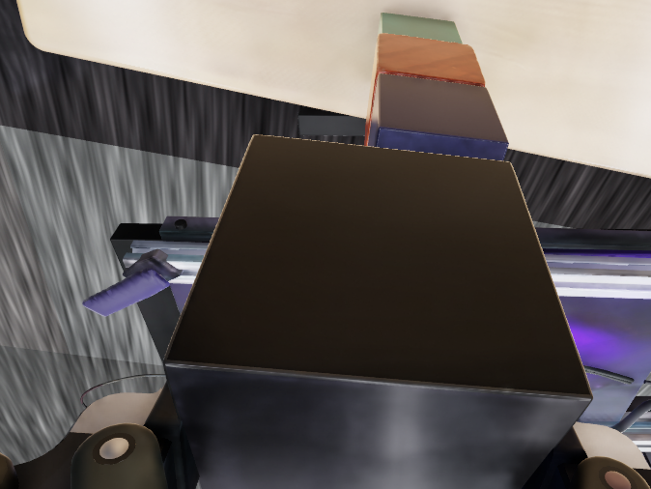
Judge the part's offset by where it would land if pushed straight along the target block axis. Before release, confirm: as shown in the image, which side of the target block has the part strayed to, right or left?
Left
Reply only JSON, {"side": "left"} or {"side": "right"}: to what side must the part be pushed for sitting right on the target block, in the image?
{"side": "right"}
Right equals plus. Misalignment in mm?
-21.7 mm
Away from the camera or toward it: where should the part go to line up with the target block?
Away from it
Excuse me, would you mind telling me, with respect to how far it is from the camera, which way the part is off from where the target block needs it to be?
Too near the camera
